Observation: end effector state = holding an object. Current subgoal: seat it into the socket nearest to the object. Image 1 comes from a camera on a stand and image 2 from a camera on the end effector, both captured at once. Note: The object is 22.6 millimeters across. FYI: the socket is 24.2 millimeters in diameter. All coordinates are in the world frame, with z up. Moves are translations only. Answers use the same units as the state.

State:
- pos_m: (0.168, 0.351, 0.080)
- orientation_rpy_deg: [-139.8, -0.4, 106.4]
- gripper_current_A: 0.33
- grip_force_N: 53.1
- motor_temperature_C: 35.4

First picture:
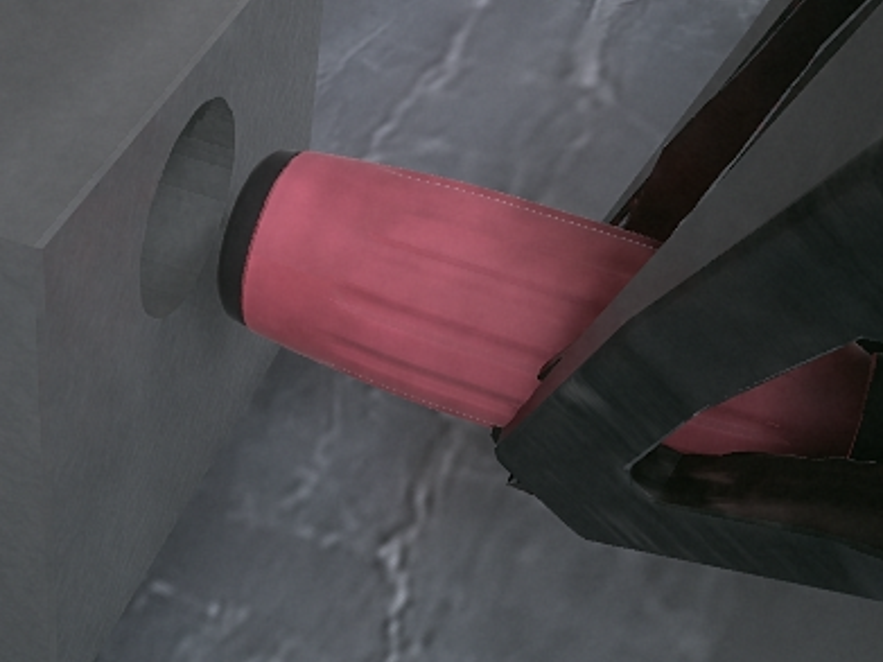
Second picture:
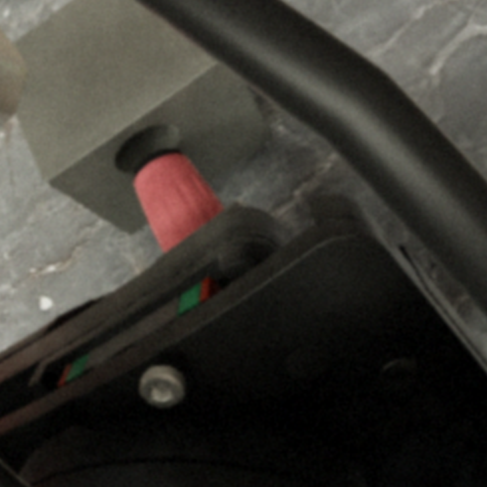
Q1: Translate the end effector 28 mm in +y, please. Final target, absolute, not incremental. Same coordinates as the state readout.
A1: (0.168, 0.379, 0.080)
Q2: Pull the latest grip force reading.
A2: 53.1 N
